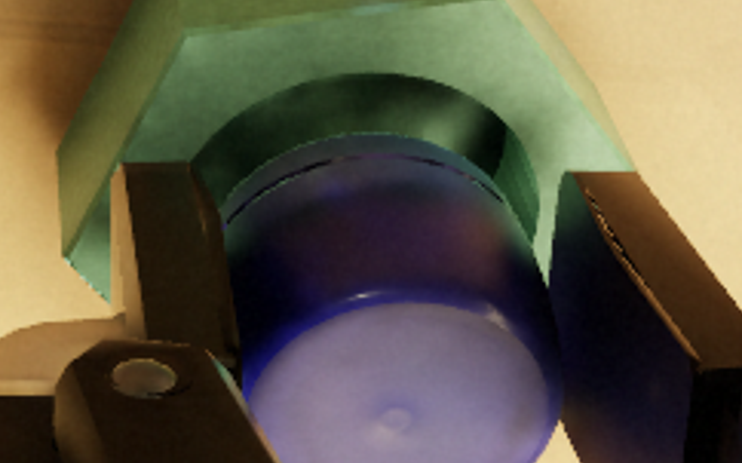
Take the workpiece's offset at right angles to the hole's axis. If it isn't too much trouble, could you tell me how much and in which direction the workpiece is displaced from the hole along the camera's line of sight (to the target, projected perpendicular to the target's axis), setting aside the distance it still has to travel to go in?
2 mm away from the camera
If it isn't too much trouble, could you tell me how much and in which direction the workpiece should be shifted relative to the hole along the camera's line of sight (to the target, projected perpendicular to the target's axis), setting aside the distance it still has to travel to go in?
2 mm toward the camera
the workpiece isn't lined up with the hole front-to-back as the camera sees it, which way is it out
back, away from the camera
